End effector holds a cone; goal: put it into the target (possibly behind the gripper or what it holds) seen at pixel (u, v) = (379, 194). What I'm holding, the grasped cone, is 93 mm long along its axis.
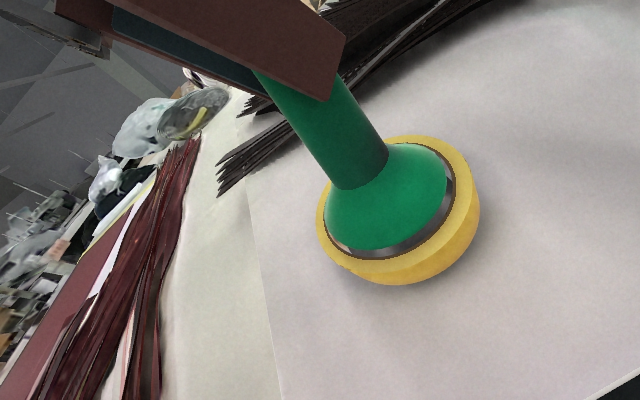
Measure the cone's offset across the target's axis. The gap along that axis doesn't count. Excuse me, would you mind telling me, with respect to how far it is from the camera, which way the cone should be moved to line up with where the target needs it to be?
Farther from the camera
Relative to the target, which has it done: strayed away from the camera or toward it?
toward
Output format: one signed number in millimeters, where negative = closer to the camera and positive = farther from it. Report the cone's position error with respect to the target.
-4.6
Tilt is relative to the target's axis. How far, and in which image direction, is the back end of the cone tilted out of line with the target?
2° to the right
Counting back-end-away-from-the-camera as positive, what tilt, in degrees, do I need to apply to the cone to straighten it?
-2 degrees
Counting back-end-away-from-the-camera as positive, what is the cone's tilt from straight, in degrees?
2 degrees
